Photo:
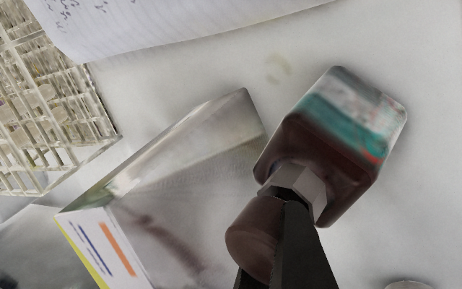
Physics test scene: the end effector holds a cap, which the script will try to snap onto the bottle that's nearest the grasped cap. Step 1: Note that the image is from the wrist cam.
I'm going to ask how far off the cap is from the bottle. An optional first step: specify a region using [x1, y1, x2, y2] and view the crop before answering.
[220, 149, 360, 289]
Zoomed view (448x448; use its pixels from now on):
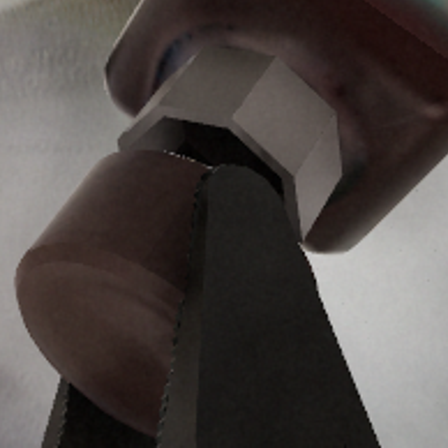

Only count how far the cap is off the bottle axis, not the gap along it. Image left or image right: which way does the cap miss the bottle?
Image right

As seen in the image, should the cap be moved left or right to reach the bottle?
Left

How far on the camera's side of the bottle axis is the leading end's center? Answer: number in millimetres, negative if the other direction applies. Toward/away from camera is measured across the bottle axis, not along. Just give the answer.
-0.2

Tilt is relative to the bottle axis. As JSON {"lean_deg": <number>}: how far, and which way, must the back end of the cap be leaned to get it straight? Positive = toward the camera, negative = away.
{"lean_deg": 6}

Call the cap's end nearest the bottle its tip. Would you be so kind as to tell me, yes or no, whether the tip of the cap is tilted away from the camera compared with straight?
No

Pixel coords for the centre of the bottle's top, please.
(207, 188)

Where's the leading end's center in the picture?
(198, 246)

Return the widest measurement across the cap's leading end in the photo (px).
270

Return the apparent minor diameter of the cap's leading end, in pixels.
146

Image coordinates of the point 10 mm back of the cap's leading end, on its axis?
(151, 316)

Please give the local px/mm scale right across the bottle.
9.4

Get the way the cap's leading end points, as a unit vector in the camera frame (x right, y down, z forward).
[0.54, -0.58, 0.62]

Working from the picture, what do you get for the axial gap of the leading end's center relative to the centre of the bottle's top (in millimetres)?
7.1

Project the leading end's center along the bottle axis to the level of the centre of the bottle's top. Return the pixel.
(226, 203)
